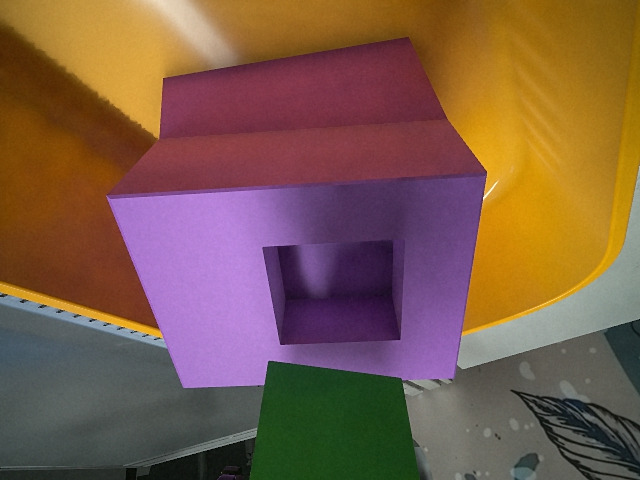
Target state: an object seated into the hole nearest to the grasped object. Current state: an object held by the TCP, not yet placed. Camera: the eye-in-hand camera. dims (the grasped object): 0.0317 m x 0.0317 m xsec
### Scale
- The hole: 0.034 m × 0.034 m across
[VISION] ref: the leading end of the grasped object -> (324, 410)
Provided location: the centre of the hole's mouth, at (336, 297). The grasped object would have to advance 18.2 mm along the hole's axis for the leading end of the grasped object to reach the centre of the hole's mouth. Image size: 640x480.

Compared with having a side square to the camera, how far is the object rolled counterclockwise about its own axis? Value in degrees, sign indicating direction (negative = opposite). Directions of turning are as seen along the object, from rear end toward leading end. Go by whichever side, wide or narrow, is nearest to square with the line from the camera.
-10
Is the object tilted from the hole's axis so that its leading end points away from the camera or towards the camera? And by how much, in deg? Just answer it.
Away, 1°
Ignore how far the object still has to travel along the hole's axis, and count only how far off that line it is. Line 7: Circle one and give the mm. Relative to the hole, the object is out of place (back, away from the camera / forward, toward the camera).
Back, away from the camera, 21.8 mm
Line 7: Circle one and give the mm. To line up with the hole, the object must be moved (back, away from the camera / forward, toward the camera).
Forward, toward the camera, 21.8 mm
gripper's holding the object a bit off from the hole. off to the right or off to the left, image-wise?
to the left
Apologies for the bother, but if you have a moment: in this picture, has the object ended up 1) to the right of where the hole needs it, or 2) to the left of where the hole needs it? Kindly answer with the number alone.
2
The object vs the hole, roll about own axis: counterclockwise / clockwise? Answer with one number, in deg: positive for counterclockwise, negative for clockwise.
-14
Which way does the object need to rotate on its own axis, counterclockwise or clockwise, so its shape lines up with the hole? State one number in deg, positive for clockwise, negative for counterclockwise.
-14
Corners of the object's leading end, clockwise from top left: (268, 359), (402, 377), (370, 453), (256, 439)
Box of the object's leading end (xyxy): [256, 359, 402, 453]
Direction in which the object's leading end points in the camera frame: [0.02, -0.54, 0.84]
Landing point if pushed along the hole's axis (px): (324, 354)
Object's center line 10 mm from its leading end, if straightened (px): (323, 449)
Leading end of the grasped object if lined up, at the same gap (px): (338, 351)
